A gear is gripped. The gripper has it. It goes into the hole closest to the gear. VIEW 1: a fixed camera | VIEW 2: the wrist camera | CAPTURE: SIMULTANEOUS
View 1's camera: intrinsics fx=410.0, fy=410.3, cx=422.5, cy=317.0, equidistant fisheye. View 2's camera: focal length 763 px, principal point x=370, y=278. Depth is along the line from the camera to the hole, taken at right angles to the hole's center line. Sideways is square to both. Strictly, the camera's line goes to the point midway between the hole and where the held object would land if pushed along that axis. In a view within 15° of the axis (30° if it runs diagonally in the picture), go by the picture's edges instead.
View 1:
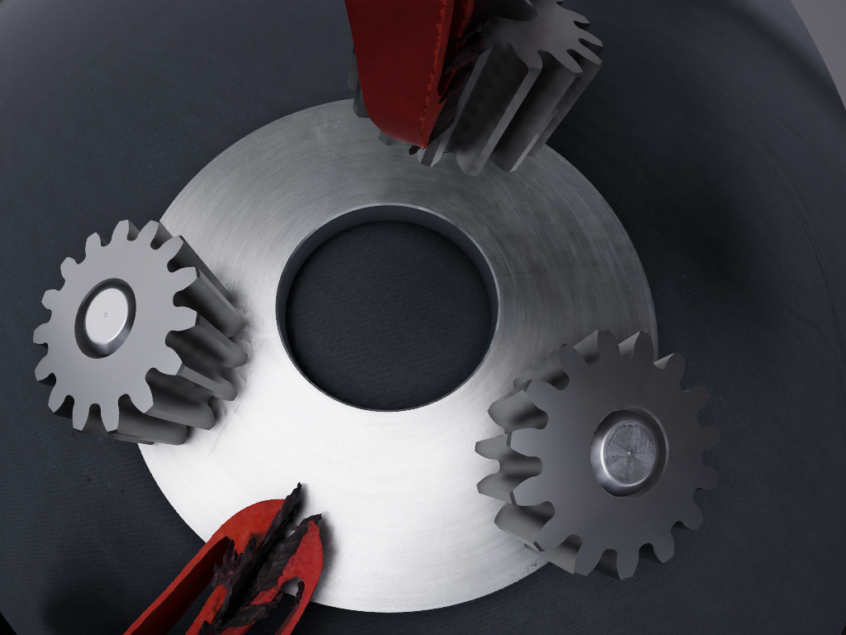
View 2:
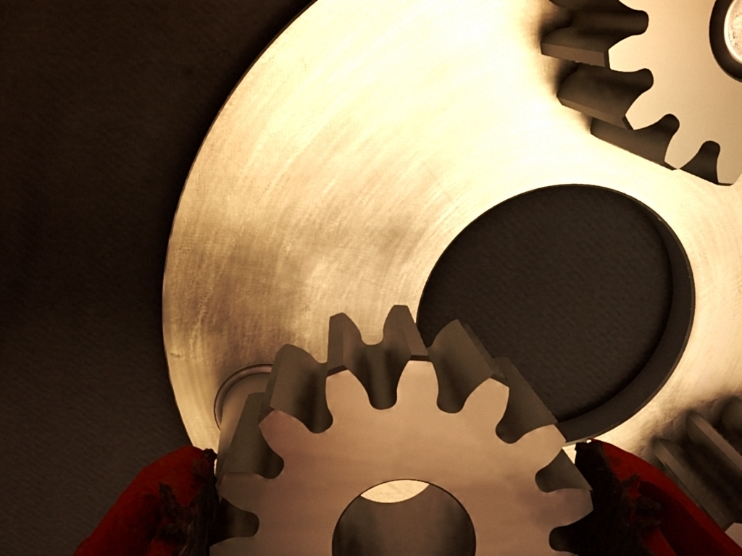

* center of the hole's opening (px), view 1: x=387, y=296
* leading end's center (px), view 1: x=449, y=98
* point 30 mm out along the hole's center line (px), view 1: x=385, y=221
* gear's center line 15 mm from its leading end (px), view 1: x=474, y=42
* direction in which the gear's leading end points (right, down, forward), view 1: [-0.25, 0.32, 0.91]
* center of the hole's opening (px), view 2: x=557, y=324
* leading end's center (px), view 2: x=388, y=451
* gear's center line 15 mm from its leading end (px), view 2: x=396, y=501
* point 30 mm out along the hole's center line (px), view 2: x=630, y=409
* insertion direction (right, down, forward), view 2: [-0.12, -0.34, 0.93]
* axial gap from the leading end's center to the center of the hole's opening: 29 mm
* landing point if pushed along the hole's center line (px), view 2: x=366, y=360
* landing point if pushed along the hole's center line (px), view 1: x=436, y=182
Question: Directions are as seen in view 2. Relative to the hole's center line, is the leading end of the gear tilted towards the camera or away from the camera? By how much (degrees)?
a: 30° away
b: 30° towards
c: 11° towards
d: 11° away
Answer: d
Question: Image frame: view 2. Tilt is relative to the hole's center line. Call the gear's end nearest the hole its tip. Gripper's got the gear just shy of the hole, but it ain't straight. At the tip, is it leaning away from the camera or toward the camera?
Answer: Away
